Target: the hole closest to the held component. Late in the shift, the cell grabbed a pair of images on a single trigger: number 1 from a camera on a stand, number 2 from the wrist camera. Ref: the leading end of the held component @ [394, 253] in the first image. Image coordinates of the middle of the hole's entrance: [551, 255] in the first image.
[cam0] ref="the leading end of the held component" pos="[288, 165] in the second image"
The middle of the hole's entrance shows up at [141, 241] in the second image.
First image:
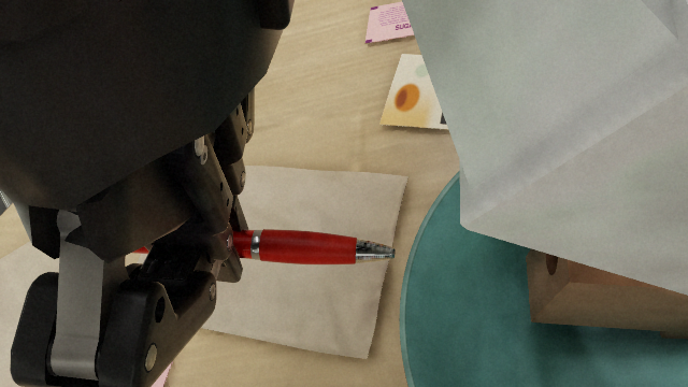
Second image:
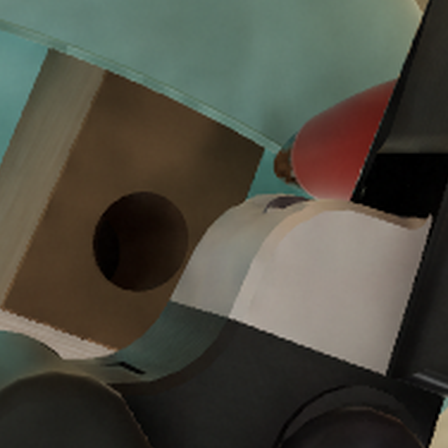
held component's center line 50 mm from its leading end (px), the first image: [267, 245]
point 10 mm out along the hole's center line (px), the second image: [160, 237]
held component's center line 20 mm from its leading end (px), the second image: [349, 153]
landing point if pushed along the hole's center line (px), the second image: [156, 201]
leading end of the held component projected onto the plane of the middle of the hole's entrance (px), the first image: [547, 261]

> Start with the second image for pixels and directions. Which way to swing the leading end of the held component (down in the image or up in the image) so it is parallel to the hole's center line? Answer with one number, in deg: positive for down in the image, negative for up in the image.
1

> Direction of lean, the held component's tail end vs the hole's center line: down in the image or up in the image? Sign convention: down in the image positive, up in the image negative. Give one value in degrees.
1

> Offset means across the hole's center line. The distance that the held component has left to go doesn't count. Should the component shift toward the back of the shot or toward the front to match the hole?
Toward the front

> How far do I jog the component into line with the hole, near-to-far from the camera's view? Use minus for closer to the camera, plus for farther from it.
-3 mm

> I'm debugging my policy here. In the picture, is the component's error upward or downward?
Upward

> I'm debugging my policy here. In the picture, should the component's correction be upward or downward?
Downward

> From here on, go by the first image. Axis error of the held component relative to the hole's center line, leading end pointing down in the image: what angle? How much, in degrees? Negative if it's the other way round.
0

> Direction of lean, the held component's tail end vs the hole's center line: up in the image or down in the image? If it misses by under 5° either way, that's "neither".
neither
